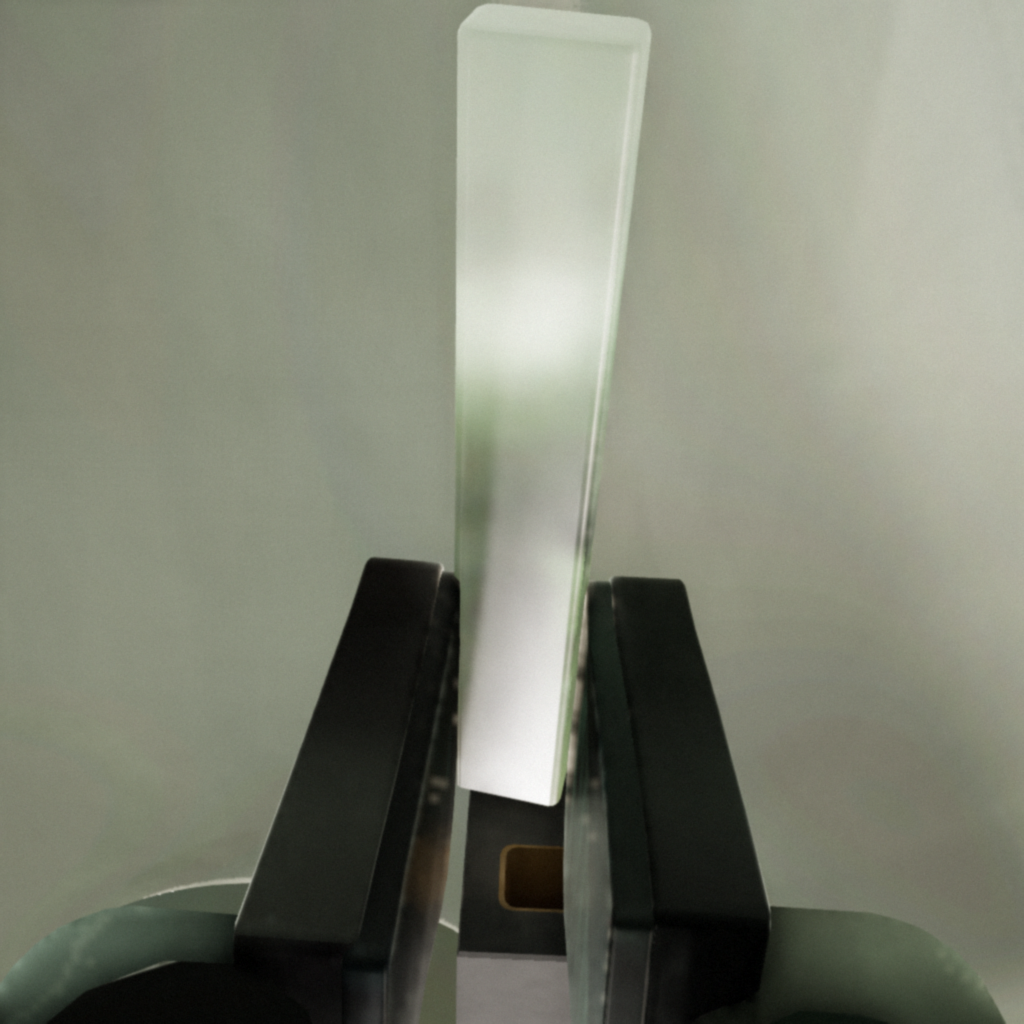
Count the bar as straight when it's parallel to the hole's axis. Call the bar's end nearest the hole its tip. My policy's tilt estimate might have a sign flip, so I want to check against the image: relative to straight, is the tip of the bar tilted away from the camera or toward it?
The tip is tilted away from the camera.

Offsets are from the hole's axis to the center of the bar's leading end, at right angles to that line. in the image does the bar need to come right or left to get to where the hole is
right

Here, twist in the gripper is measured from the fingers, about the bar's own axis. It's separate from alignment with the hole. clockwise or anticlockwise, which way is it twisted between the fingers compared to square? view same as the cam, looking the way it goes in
clockwise

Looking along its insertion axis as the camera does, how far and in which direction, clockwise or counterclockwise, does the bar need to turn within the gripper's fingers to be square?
It needs to turn 11° counterclockwise in the fingers.

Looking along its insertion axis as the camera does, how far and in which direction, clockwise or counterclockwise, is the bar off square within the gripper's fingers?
It's 11° clockwise off square in the fingers.

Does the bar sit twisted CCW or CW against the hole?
It sits twisted 11° CW.

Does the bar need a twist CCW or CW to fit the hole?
It needs an 11° twist CCW.

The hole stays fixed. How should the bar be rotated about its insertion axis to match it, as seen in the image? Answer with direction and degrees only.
counterclockwise 11 degrees
